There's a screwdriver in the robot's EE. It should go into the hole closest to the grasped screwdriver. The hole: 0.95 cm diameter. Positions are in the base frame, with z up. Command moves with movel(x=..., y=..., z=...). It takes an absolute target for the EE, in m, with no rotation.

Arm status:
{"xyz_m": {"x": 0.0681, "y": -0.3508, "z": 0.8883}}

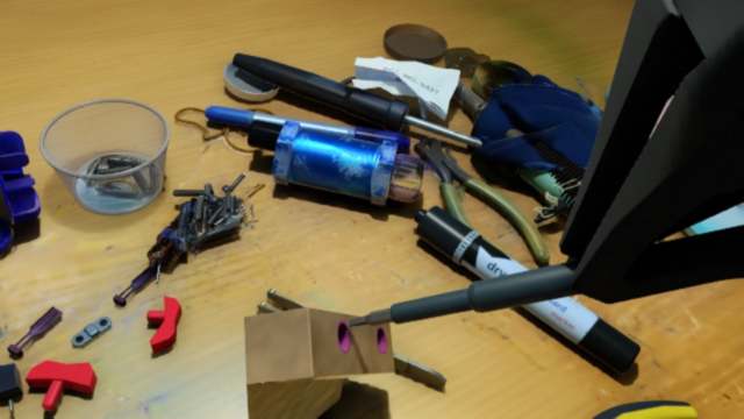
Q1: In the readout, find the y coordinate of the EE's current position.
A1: -0.3508
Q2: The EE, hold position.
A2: movel(x=0.0681, y=-0.3508, z=0.8883)
